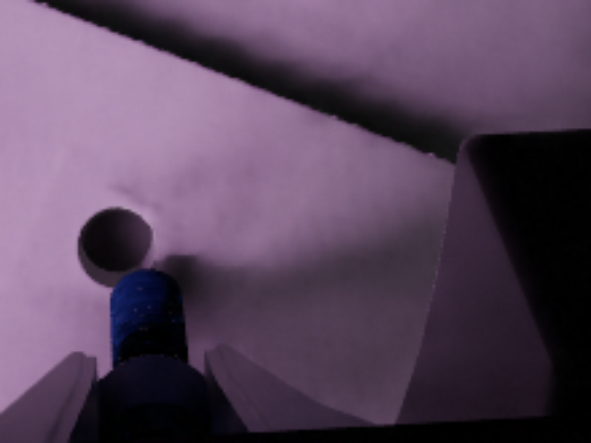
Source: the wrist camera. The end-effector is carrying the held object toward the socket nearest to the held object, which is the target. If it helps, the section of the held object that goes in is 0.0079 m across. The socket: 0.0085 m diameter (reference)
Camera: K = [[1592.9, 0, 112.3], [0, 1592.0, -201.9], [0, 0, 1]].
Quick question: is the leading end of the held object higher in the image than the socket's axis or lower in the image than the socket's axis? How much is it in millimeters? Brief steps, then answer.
Leading end at [146, 298], socket at [117, 247]
Gap along the axis ≈ 5.0 mm
Pushed straight in, it lands at [145, 292]
Its miss has a component of 44.9 px toward the bottom of the picture
Scale that way ≈ 9.18 px/mm
Offset = 44.9 / 9.18 = 4.9 mm
So: 4.9 mm lower

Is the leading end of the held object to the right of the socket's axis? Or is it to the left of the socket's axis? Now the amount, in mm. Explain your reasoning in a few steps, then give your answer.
Leading end at [146, 298], socket at [117, 247]
Gap along the axis ≈ 5.0 mm
Pushed straight in, it lands at [145, 292]
Its miss has a component of 28.0 px right
Scale that way ≈ 8.87 px/mm
Offset = 28.0 / 8.87 = 3.2 mm
So: 3.2 mm right

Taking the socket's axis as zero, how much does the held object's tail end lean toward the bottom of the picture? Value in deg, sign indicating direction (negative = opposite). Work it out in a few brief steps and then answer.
Leading end at [146, 298]
20 mm back along its center line: [153, 409]
If it were straight, that would be at [150, 327]
The difference has a component of 85.3 px toward the bottom of the picture
At about 10.77 px/mm, that's 85.3 / 10.77 = 7.9 mm
Its tail end leans asin(7.9 / 20) = 23° that way, so its leading end points toward the top of the picture
So: 23

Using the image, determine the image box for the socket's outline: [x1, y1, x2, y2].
[78, 207, 155, 287]

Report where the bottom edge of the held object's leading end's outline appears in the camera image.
[145, 331]

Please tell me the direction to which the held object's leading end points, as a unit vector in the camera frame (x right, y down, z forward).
[-0.01, -0.24, 0.97]

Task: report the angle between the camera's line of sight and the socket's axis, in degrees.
6
